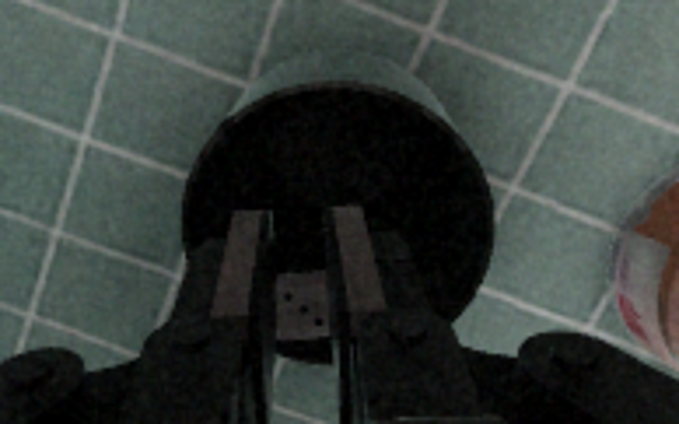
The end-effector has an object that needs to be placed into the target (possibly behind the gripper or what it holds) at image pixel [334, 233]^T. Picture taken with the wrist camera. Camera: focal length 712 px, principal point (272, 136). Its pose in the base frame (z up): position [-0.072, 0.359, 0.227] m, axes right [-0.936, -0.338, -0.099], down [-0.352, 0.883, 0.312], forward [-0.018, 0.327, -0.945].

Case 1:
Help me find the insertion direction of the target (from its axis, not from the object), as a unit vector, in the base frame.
[0.00, 0.00, -1.00]
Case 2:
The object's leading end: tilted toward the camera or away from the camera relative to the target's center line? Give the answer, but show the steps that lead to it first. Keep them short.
If it were straight, the object would be seen about 31° from end-on
It's seen about 8° from end-on
Its rear end leans 31 - 8 = 23° toward the camera, so its leading end points away from the camera
=> Away
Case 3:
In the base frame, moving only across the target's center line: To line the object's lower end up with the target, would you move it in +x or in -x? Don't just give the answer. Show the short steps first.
Move right ≈ 5.7 mm, along [-0.95, -0.30, 0.00]
Move away from the camera ≈ 1.0 mm, along [-0.30, 0.95, 0.00]
x: 5.7 × -0.95 + 1.0 × -0.3 = -5.7 mm
=> -x
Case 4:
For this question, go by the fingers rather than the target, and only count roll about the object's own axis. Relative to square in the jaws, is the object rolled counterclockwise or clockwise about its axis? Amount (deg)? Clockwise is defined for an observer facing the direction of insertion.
4 deg counterclockwise
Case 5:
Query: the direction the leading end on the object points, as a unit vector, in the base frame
[-0.09, 0.39, -0.92]
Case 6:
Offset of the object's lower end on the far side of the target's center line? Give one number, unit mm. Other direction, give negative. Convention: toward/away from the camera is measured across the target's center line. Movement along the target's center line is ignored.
-1.0
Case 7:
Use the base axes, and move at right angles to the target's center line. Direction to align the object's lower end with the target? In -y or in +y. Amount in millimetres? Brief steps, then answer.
Move right ≈ 5.7 mm, along [-0.95, -0.30, 0.00]
Move away from the camera ≈ 1.0 mm, along [-0.30, 0.95, 0.00]
y: 5.7 × -0.3 + 1.0 × 0.95 = -0.8 mm
=> 0.8 mm -y
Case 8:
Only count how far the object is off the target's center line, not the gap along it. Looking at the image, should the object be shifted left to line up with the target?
No
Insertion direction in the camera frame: [0.10, -0.31, 0.94]
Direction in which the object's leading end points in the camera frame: [0.04, 0.09, 0.99]
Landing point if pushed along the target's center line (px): (311, 227)
